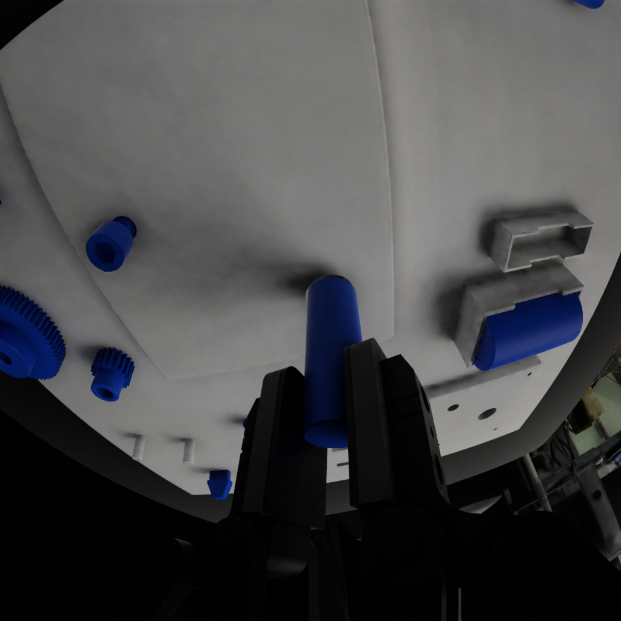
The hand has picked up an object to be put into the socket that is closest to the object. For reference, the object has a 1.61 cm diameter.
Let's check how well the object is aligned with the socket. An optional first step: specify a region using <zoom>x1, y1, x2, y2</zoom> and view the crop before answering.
<zoom>190, 180, 440, 430</zoom>
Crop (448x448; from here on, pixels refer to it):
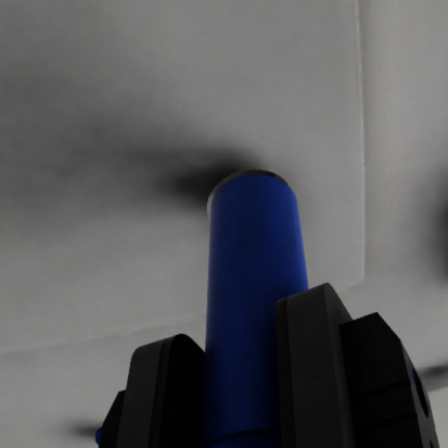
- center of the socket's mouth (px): (250, 205)
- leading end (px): (254, 207)
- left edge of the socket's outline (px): (208, 215)
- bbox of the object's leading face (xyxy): [210, 172, 297, 239]
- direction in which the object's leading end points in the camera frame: [0.02, -0.69, 0.73]
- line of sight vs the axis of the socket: 40 deg
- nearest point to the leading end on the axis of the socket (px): (255, 224)
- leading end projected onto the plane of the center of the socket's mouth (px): (249, 188)
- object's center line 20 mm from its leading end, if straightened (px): (273, 287)
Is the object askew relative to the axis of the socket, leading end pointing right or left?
right
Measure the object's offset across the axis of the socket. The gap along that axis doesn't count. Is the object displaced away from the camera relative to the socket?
No
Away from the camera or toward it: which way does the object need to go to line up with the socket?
away
